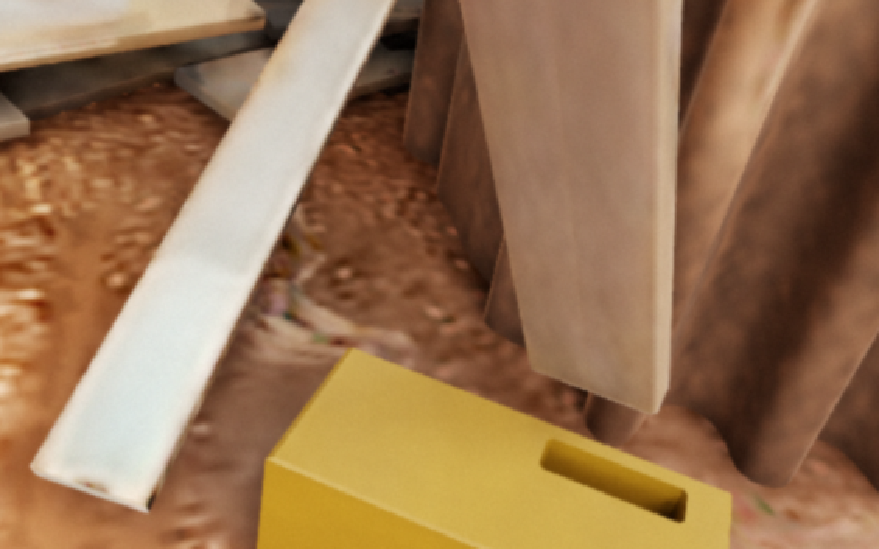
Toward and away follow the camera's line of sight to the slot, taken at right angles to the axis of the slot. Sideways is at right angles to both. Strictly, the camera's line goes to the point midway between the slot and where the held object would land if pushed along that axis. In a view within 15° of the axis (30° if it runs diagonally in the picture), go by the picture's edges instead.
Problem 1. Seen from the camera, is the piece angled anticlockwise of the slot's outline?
No

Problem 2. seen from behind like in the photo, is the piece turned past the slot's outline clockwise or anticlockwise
clockwise

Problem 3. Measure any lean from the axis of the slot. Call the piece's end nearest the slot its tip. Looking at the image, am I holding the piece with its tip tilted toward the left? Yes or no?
No

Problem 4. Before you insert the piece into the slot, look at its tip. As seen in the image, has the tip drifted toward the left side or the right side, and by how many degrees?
The right side, 12.9 degrees

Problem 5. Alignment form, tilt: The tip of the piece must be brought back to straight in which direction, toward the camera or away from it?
The tip must be brought back 23.0° toward the camera.

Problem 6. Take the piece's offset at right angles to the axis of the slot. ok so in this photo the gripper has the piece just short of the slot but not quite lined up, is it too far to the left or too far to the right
too far to the left

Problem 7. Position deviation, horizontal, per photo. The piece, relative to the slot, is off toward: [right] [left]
Left

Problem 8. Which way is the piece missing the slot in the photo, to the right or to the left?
It's missing it to the left.

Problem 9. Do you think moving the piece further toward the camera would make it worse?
No

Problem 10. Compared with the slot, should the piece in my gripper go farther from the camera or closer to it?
It should go closer to the camera.

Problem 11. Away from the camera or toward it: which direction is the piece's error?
Away from the camera.
